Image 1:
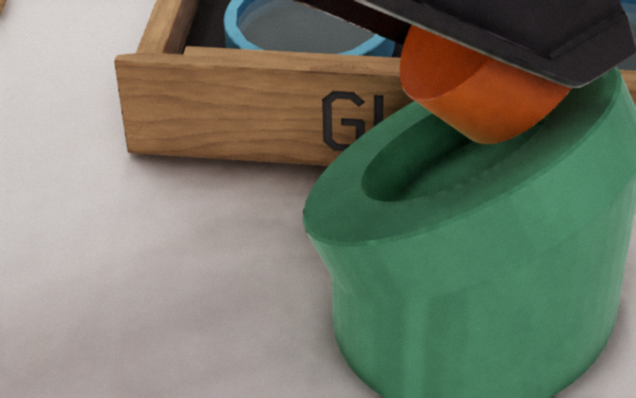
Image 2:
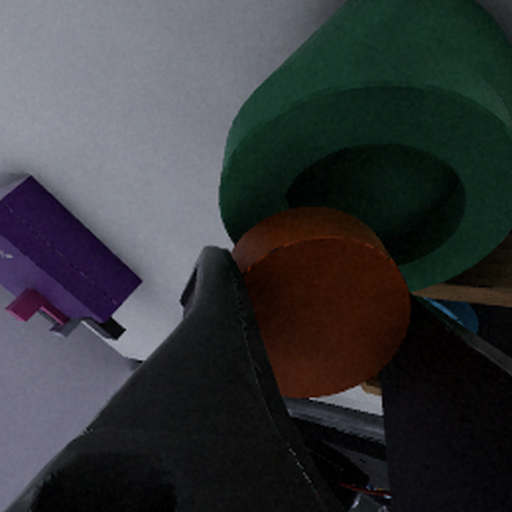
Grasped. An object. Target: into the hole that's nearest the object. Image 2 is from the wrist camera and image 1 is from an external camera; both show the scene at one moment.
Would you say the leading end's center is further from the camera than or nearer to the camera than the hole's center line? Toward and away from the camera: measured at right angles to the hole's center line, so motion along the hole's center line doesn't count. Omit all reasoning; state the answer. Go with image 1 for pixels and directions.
Nearer
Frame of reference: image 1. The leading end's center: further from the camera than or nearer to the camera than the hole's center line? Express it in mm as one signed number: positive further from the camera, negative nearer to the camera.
-1.2
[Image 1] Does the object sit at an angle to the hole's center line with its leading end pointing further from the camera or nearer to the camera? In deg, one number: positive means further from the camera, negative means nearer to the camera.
+12
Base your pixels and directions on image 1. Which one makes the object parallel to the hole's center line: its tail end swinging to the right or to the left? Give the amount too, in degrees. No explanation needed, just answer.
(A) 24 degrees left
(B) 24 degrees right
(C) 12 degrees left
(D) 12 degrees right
B
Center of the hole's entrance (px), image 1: (455, 141)
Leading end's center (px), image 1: (531, 55)
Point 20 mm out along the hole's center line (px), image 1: (406, 45)
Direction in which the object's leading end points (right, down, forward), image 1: [0.77, 0.48, 0.42]
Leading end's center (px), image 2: (308, 285)
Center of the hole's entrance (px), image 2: (374, 215)
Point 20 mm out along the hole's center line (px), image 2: (383, 296)
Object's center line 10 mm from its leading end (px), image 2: (315, 310)
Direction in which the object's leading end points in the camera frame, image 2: [-0.23, -0.44, 0.87]
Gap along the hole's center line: 8.6 mm
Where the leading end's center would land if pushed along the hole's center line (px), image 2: (308, 253)
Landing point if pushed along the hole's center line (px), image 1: (550, 97)
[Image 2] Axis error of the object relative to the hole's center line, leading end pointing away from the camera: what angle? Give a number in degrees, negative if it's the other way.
+25
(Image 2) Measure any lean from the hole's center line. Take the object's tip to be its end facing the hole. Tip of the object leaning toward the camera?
No
